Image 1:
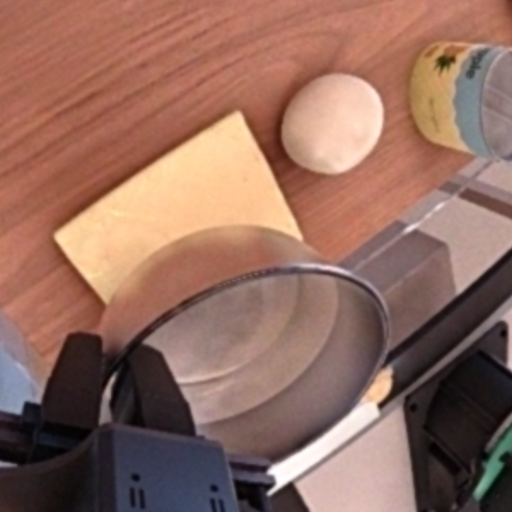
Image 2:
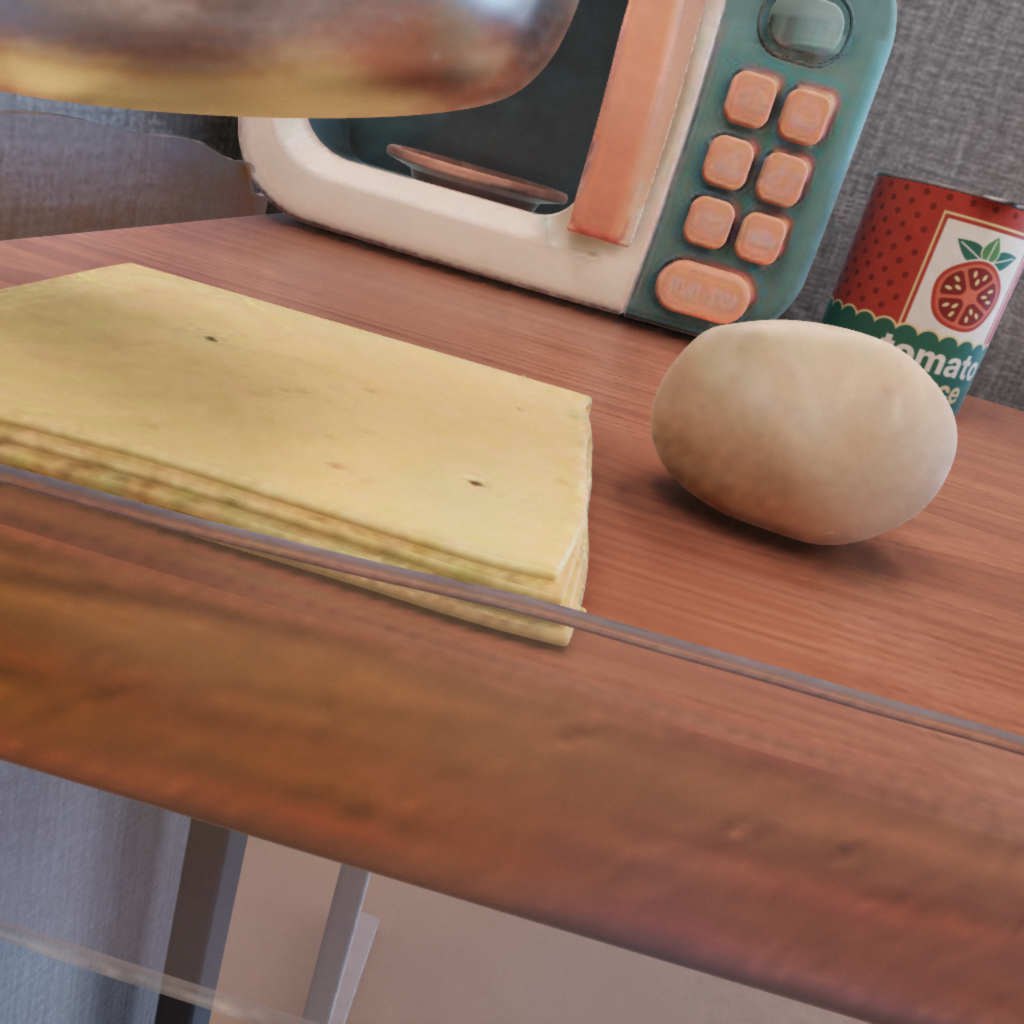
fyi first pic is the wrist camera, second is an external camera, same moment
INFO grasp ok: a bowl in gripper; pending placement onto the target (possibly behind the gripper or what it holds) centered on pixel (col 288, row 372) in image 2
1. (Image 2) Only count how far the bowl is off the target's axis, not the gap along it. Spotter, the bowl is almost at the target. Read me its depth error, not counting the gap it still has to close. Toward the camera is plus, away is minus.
-4 mm
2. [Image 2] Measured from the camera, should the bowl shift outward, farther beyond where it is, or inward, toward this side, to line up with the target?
Inward
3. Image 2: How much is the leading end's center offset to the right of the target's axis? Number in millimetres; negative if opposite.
-16
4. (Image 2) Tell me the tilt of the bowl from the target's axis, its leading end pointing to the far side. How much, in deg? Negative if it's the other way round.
8
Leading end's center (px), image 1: (209, 314)
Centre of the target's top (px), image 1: (200, 255)
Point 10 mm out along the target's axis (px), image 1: (207, 262)
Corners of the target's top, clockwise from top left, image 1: (51, 239), (242, 110), (317, 270), (160, 381)
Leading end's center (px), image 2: (235, 73)
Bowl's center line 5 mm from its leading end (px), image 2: (232, 37)
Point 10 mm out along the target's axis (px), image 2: (299, 315)
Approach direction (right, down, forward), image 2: [-0.26, 0.90, 0.35]
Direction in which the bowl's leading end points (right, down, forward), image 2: [-0.08, 0.85, 0.52]
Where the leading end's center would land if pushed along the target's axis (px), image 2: (194, 347)
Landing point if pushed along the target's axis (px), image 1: (175, 276)
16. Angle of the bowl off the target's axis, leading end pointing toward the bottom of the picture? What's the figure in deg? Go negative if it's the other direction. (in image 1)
-14
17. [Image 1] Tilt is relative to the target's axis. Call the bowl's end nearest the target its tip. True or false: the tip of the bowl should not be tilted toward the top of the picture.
True
